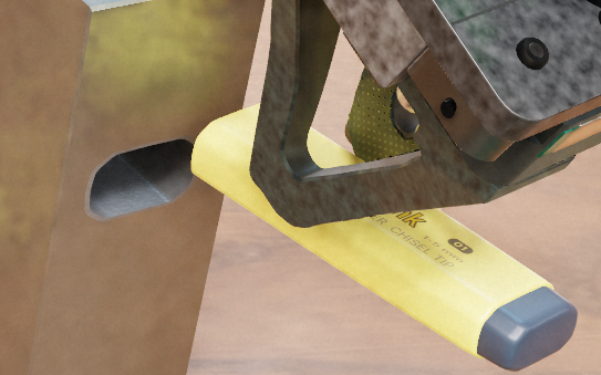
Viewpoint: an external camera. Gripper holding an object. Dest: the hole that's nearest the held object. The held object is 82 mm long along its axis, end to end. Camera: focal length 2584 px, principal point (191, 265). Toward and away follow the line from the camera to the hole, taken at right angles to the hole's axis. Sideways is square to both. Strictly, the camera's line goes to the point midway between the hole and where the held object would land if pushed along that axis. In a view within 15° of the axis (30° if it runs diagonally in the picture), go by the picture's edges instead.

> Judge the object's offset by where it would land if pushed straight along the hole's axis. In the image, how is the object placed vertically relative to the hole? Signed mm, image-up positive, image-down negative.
+18.2 mm
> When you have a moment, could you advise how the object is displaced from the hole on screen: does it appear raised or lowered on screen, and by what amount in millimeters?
Raised, 18.2 mm
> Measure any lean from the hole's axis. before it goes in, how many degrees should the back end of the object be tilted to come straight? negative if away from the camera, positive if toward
+4.0°
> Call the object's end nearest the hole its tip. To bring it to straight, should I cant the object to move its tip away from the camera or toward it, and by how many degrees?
Tip away from the camera, 4.0°
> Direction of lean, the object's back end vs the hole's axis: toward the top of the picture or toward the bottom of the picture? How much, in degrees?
6.8° up
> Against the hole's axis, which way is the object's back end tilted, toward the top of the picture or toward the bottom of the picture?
Up
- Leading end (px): (234, 138)
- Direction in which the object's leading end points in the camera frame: [-0.68, -0.48, 0.56]
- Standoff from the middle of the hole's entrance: 11.5 mm
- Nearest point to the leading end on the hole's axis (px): (176, 208)
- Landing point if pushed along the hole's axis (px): (201, 109)
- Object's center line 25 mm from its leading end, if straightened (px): (309, 204)
